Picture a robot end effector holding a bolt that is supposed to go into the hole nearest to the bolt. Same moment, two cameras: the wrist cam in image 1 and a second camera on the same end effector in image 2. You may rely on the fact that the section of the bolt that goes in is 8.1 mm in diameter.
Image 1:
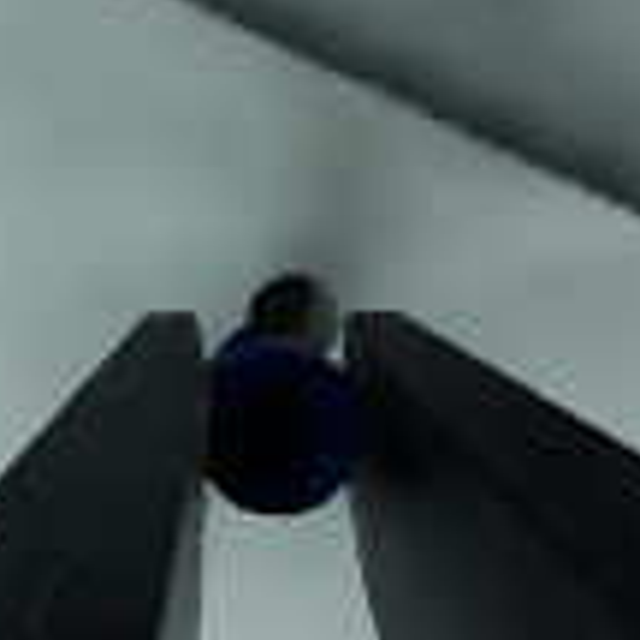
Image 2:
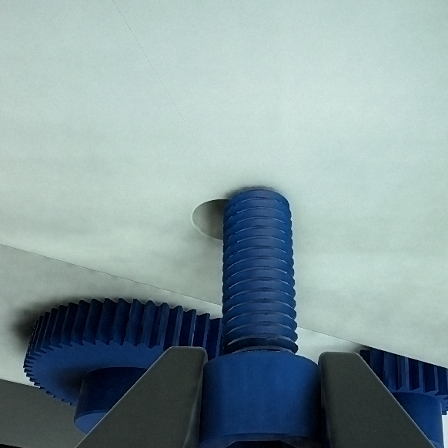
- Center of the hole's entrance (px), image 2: [227, 221]
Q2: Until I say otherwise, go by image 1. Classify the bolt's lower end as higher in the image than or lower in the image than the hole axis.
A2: Lower
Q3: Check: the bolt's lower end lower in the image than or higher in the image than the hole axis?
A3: Lower
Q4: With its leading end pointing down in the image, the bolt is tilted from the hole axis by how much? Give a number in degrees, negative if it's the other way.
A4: 1
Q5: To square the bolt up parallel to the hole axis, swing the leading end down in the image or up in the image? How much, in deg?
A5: 1 degree up
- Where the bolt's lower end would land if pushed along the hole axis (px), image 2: [257, 203]
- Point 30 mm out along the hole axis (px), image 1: [370, 389]
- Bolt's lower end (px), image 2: [257, 209]
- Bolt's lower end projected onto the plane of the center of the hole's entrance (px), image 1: [254, 366]
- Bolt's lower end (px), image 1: [255, 368]
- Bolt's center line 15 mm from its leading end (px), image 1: [266, 399]
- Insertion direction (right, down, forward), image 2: [0.12, -0.86, 0.49]
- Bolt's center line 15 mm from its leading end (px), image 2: [259, 324]
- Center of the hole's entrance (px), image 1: [294, 321]
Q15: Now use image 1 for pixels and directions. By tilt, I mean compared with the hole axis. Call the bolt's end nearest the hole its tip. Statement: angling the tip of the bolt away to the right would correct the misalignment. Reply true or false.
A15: false
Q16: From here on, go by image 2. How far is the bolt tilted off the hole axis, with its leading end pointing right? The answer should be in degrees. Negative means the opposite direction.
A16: -6
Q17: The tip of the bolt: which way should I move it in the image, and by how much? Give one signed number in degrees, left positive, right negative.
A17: -6°
